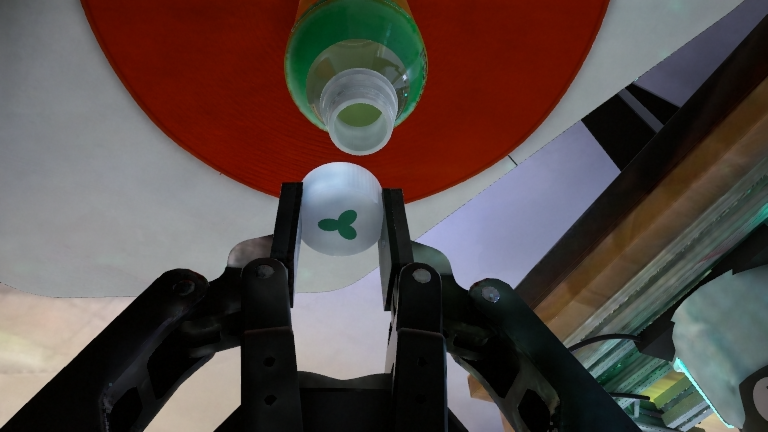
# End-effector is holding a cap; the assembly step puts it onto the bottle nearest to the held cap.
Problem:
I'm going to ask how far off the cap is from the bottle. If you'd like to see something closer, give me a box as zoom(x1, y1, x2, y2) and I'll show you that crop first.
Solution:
zoom(240, 50, 450, 260)
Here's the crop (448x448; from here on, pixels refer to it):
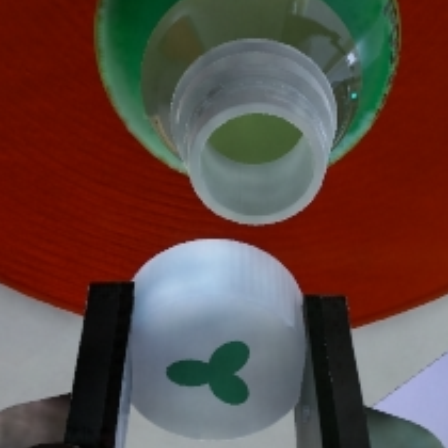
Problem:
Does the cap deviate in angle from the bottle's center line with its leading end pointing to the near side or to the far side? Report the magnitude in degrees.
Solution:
0°
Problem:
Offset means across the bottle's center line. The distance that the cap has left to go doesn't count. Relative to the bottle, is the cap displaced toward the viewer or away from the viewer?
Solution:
Away from the viewer
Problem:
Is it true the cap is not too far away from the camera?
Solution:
No
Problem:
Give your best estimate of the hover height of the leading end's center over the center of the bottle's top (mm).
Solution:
28.7
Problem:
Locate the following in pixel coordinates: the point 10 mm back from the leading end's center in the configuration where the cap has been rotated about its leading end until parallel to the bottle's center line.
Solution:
(214, 349)
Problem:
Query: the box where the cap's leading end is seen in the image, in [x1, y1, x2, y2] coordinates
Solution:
[123, 235, 304, 383]
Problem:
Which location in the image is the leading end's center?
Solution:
(214, 313)
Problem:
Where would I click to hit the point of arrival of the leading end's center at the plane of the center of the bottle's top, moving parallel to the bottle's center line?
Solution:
(214, 223)
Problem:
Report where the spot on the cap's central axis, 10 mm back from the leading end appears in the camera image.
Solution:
(214, 349)
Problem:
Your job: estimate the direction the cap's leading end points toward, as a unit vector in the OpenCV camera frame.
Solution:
[-0.07, -0.61, 0.79]
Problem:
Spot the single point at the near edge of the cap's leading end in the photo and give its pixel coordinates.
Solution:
(210, 235)
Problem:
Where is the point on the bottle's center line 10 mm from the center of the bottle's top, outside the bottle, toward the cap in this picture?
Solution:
(259, 193)
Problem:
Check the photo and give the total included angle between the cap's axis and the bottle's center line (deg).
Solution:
0
